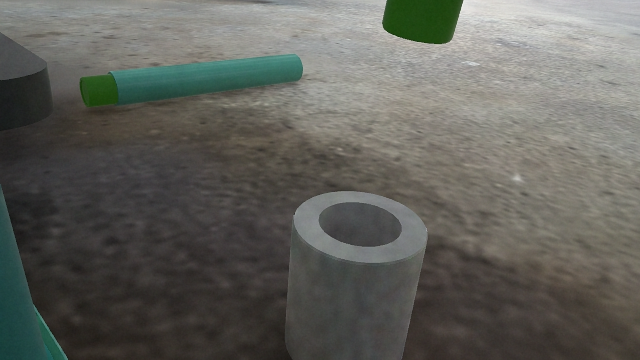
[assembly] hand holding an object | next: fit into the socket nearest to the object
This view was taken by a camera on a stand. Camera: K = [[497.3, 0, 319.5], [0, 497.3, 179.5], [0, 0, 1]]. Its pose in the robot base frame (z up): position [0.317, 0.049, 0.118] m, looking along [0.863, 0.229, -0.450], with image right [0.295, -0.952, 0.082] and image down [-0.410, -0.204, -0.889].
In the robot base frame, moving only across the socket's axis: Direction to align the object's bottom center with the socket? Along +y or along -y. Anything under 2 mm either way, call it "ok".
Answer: +y

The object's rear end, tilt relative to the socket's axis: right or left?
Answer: Right

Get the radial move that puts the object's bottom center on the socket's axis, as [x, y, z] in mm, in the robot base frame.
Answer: [-21.4, 5.0, 0.0]

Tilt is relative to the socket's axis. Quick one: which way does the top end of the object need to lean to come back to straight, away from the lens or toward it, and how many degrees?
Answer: Away from the lens, 3.4°

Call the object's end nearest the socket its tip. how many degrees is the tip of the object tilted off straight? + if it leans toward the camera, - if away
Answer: -3.4°

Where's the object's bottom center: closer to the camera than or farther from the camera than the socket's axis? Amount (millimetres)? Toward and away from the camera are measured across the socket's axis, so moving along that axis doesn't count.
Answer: Farther, 20.6 mm

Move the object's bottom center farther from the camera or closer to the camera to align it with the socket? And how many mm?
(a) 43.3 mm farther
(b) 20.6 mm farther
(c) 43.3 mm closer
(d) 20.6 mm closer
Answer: d

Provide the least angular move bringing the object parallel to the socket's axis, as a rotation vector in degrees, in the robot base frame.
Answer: [-5, 3, 0]

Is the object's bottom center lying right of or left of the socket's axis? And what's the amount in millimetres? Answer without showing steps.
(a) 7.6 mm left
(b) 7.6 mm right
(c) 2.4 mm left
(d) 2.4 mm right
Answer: b

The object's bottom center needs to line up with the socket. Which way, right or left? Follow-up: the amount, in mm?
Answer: Left, 7.6 mm

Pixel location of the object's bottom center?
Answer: (416, 33)

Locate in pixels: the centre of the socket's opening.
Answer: (360, 222)

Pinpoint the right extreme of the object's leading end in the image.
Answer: (452, 40)

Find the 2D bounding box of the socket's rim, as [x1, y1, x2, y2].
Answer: [318, 202, 401, 246]

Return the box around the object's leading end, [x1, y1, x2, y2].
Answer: [381, 22, 451, 44]

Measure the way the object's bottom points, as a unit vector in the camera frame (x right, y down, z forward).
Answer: [-0.15, 0.85, 0.51]

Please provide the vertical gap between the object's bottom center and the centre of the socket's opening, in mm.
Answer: 51.1 mm

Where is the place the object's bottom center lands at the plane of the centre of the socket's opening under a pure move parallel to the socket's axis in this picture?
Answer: (389, 194)
